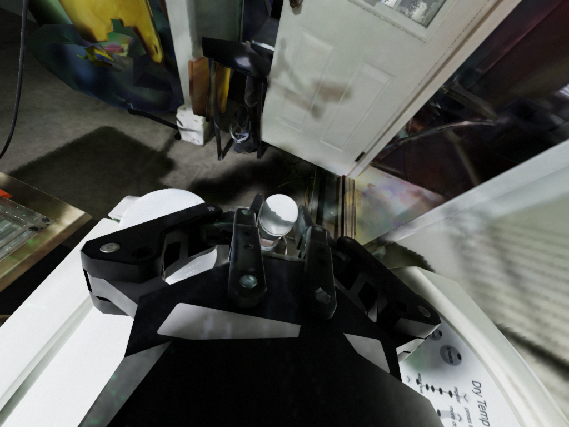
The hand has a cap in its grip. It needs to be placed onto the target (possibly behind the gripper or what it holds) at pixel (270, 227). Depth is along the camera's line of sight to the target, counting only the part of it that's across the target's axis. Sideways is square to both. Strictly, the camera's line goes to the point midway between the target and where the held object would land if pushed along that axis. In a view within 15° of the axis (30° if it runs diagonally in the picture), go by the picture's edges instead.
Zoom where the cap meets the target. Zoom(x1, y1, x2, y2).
zoom(220, 160, 320, 260)
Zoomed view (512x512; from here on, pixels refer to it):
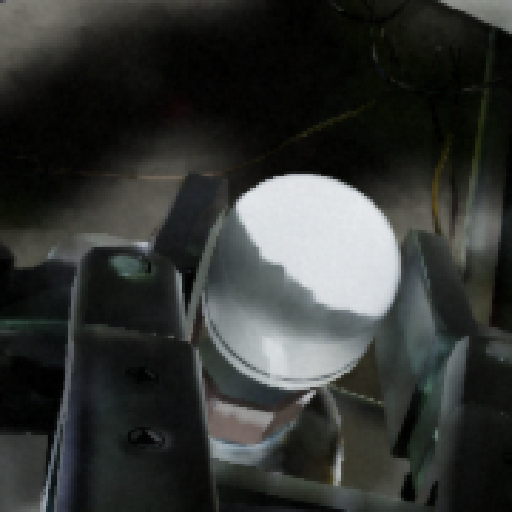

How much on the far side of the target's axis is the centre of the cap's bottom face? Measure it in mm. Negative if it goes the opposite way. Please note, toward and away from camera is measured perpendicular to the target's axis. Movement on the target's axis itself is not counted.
6.6

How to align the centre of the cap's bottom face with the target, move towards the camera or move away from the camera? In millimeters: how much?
towards, 6.6 mm

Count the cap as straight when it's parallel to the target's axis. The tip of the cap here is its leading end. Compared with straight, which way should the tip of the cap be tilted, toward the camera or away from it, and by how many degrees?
Toward the camera, 4.8°

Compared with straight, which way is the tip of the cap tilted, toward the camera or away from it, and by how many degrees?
Away from the camera, 4.8°

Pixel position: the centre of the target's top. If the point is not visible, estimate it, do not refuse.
(258, 345)

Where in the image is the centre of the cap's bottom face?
(290, 304)

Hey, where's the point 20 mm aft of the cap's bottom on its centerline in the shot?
(315, 254)

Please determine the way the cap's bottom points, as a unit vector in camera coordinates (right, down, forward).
[-0.23, 0.42, 0.88]

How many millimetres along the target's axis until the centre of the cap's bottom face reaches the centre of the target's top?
6.5 mm

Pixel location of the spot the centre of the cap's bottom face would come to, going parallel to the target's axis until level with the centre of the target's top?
(282, 320)
